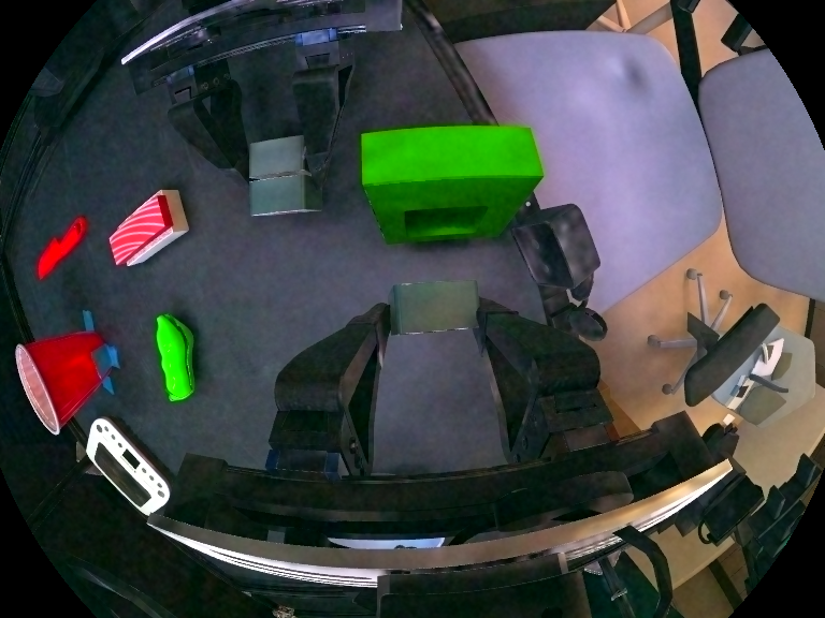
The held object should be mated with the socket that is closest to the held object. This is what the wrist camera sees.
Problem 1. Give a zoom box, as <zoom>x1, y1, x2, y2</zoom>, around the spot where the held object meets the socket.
<zoom>300, 160, 510, 370</zoom>
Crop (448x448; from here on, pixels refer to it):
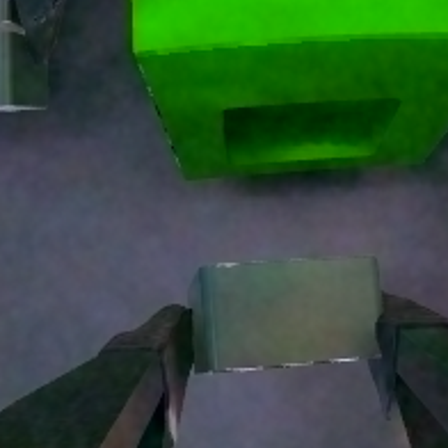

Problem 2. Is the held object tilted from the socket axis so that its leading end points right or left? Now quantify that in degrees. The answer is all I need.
Left, 1 deg

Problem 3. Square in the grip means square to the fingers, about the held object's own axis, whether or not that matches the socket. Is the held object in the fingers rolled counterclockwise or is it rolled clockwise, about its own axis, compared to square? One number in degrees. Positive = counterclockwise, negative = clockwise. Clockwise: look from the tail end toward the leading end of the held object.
-10

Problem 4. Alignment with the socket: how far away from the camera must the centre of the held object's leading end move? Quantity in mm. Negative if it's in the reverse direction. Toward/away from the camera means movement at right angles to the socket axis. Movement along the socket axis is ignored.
-2

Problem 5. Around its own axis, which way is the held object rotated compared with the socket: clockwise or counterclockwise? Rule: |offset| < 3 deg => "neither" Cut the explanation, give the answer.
Clockwise
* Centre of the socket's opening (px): (306, 134)
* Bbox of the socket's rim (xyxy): [218, 98, 403, 165]
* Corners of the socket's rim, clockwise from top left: (218, 109), (403, 98), (373, 155), (227, 165)
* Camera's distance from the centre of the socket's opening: 15.2 cm
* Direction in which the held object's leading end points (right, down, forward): [-0.09, -0.99, 0.08]
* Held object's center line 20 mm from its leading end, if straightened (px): (281, 361)
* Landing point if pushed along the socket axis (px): (262, 142)
